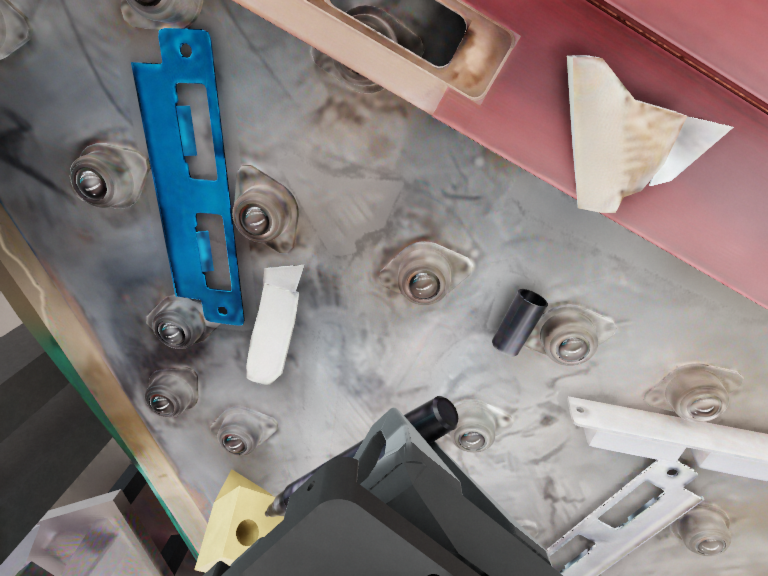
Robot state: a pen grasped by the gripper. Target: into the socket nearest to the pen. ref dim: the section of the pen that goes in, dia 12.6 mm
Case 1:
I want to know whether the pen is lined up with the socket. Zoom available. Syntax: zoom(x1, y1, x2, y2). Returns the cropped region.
zoom(210, 476, 310, 576)
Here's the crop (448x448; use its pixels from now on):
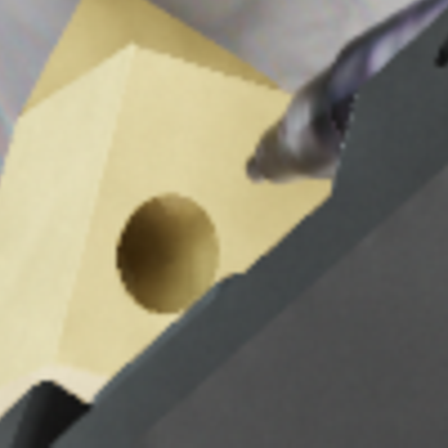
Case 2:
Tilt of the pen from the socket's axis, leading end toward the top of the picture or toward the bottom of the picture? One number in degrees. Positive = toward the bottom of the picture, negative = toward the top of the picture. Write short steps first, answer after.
Leading end at (251,171)
10 mm back along its center line: (293,147)
If it were straight, that would be at (290,150)
The difference has a component of 1.3 px toward the top of the picture
At about 8.72 px/mm, that's 1.3 / 8.72 = 0.1 mm
Its back end leans asin(0.1 / 10) = 1° that way, so its leading end points toward the bottom of the picture
Answer: +1
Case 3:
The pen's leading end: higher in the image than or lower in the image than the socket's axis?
higher
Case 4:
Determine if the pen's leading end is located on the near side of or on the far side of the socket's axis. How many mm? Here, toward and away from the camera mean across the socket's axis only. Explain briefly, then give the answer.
Leading end at (251,171), socket at (168,253)
Gap along the axis ≈ 14.2 mm
Pushed straight in, it lands at (198,199)
Its miss has a component of 47.2 px to the far side
Scale that way ≈ 7.73 px/mm
Offset = 47.2 / 7.73 = 6.1 mm
Answer: far side, 6.1 mm
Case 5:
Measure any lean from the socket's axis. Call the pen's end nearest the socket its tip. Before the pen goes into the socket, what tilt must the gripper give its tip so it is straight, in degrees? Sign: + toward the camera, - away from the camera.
-3°
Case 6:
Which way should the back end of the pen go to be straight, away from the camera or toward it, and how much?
Toward the camera, 3 degrees.
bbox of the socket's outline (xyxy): [116, 194, 219, 314]
